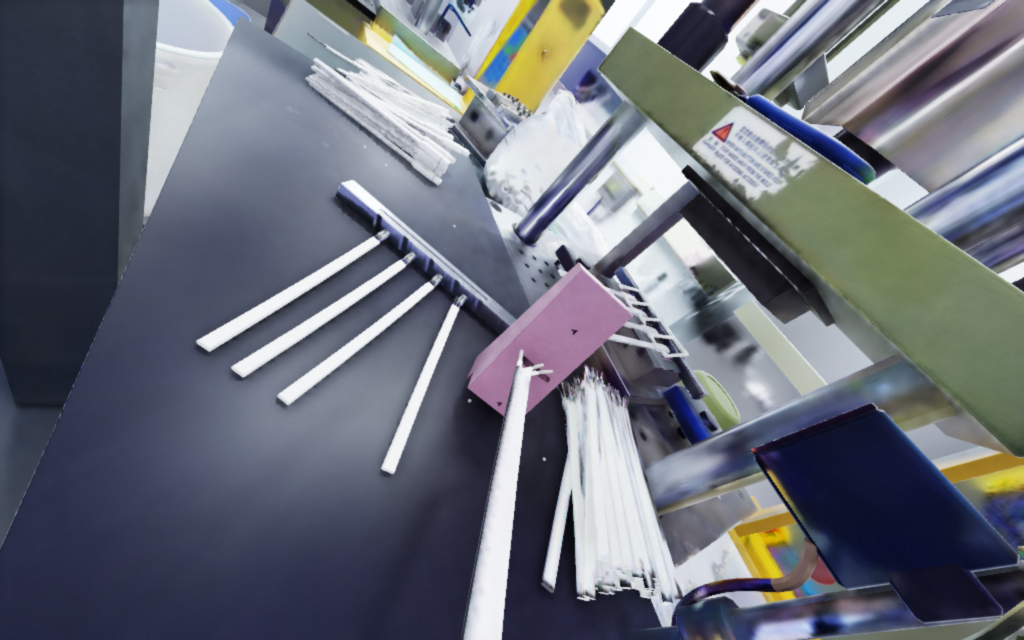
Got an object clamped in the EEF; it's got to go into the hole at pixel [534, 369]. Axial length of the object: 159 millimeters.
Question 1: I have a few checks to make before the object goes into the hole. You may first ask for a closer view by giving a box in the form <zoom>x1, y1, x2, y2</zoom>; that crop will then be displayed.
<zoom>420, 260, 660, 500</zoom>
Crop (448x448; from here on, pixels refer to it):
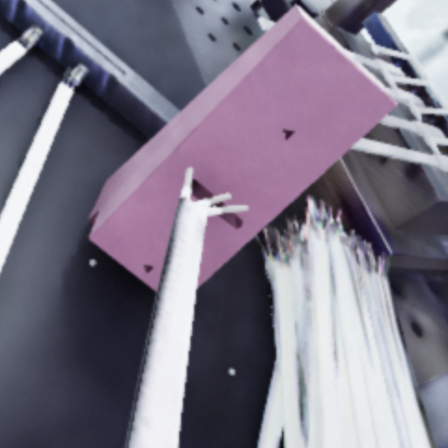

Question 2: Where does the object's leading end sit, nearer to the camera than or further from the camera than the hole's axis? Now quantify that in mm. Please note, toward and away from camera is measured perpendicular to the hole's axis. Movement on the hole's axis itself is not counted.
Nearer, 16.5 mm

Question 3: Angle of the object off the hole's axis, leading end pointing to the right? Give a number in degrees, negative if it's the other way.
1.0

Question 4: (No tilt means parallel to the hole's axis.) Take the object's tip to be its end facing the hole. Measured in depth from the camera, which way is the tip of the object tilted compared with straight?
Toward the camera

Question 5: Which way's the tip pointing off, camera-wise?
Toward the camera.
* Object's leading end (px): (218,189)
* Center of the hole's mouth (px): (214,204)
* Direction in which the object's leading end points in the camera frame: [0.10, -0.36, 0.93]
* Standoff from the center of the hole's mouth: 21.3 mm
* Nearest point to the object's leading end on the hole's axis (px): (213,236)
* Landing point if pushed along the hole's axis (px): (219,160)
